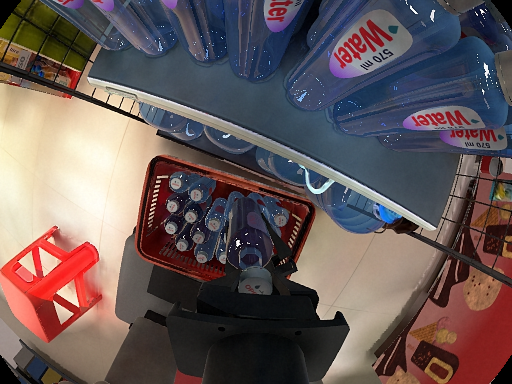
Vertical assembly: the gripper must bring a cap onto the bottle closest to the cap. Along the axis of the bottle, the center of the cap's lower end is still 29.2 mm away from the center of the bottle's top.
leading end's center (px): (255, 279)
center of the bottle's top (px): (250, 262)
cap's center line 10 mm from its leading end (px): (255, 284)
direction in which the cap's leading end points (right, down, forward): [0.01, -0.17, 0.99]
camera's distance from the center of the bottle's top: 23.7 cm
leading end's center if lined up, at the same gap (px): (252, 276)

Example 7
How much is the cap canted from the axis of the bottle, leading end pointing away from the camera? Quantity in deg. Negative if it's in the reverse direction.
1

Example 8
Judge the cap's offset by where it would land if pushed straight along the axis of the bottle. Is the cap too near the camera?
No

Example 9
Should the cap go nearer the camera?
Yes
